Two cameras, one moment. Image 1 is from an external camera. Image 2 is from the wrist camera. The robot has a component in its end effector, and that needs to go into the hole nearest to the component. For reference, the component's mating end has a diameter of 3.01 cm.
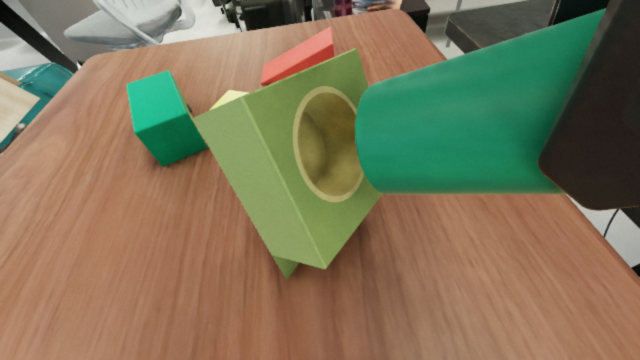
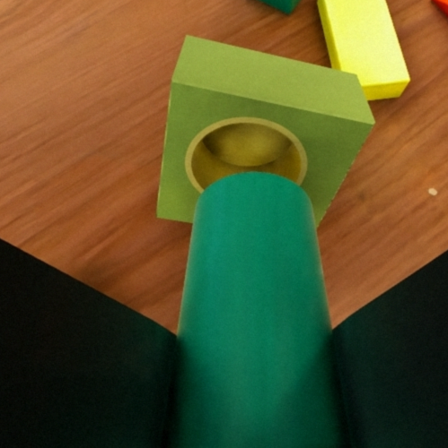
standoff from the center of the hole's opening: 14.6 mm
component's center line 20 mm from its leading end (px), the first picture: (466, 128)
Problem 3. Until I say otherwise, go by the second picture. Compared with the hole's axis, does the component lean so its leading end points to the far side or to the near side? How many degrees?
1° to the near side
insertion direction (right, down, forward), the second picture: [0.01, -0.66, 0.75]
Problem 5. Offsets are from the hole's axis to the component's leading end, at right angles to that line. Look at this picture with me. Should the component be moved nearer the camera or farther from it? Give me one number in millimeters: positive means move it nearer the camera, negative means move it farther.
+2.1 mm
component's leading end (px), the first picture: (384, 139)
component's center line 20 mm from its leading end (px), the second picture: (254, 282)
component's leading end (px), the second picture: (254, 212)
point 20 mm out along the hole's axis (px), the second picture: (244, 223)
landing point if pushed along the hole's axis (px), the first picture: (342, 145)
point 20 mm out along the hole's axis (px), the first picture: (397, 135)
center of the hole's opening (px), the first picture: (335, 144)
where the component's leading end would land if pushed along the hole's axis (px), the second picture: (254, 173)
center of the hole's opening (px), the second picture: (246, 167)
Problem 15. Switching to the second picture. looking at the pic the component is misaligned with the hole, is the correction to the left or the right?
to the left
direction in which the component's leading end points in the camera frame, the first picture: [-0.74, 0.02, 0.67]
